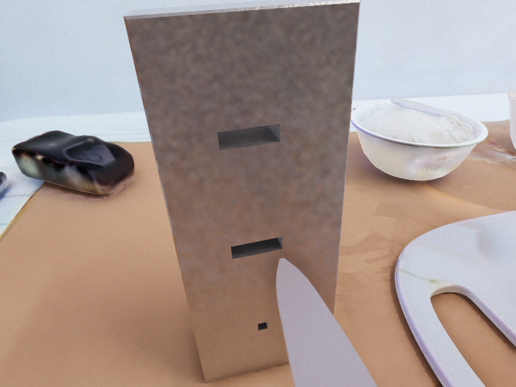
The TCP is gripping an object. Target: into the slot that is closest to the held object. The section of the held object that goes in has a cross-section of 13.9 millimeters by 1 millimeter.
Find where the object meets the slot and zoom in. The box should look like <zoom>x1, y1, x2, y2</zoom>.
<zoom>160, 170, 360, 370</zoom>
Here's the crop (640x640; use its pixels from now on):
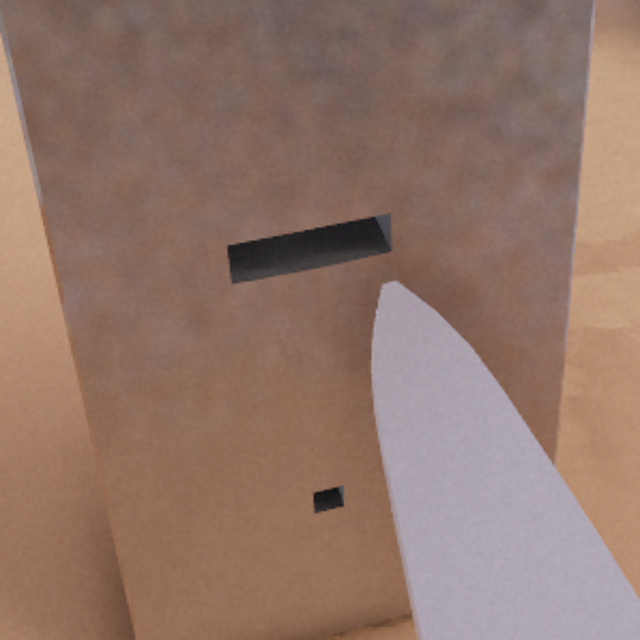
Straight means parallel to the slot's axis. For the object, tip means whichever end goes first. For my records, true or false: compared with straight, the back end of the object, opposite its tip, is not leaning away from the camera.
False
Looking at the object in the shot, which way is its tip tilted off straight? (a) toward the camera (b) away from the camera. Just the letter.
a
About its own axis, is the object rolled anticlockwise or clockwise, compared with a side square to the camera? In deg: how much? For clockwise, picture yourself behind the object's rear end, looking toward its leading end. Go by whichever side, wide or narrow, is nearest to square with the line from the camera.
Clockwise, 28°
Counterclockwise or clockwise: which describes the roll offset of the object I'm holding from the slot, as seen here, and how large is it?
Clockwise, 11°.
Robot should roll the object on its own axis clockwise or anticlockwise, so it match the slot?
anticlockwise
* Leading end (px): (389, 284)
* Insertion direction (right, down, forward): [-0.24, -0.49, 0.84]
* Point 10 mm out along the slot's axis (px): (334, 309)
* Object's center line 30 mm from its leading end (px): (502, 550)
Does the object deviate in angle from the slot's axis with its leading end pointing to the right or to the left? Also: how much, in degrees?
Right, 1°
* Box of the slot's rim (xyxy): [226, 213, 392, 286]
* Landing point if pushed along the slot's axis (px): (352, 204)
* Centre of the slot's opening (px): (311, 249)
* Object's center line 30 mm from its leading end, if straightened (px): (506, 535)
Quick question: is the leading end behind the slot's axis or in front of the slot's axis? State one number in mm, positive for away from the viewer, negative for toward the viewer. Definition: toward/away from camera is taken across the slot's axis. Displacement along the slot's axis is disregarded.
-4
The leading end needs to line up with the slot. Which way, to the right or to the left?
Left
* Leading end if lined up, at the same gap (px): (344, 332)
